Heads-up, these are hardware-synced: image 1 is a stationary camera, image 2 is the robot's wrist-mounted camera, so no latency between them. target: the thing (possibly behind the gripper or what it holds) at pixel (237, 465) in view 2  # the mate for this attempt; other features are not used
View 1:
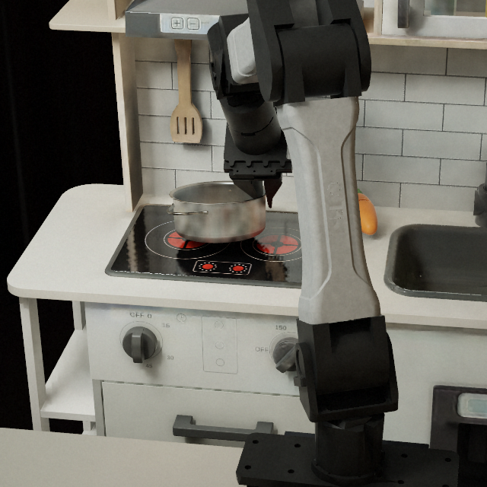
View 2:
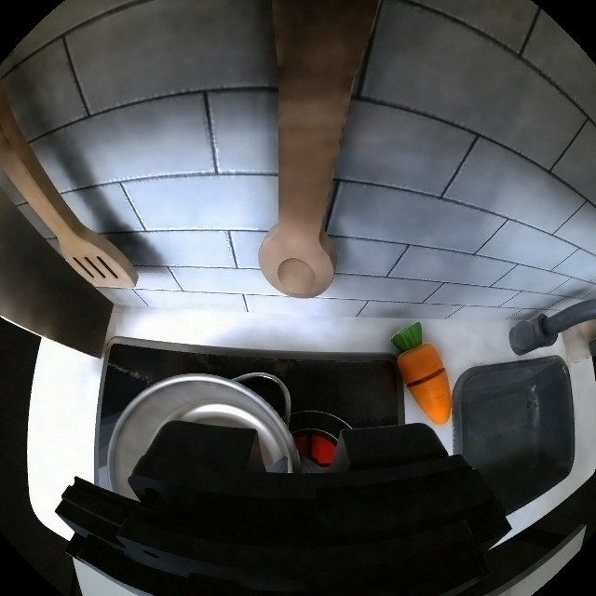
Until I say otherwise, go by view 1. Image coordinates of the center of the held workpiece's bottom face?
[220, 233]
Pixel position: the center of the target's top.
[231, 242]
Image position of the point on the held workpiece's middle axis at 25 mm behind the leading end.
[219, 213]
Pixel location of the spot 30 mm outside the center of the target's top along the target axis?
[231, 220]
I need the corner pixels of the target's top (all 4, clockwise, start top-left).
[144, 204], [346, 216], [330, 285], [109, 270]
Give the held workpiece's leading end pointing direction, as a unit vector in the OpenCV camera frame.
[0.03, 0.96, 0.27]
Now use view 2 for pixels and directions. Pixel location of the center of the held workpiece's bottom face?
[216, 471]
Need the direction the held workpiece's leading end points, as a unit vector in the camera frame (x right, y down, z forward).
[-0.02, 0.60, 0.80]
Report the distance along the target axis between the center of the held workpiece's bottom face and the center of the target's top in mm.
13.5 mm
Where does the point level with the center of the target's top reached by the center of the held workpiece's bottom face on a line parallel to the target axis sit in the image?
[220, 467]
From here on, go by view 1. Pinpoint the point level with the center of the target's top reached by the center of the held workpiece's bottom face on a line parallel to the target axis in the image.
[220, 243]
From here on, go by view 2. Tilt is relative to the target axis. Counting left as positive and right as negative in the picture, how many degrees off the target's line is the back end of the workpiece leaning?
2.6°
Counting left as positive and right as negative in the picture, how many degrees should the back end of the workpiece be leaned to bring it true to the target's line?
-2.6°
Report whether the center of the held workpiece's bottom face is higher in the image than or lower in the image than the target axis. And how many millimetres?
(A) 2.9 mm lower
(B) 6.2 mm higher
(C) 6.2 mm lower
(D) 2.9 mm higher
A
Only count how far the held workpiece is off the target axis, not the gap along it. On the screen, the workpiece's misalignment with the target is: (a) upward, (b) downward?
(b) downward
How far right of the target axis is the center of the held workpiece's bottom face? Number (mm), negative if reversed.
-13.3
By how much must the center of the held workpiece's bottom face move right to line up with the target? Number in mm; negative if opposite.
13.3
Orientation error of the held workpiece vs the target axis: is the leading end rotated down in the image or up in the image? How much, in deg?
11.7° down
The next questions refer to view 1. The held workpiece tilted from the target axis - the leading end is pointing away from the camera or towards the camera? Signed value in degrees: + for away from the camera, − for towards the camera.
-12.0
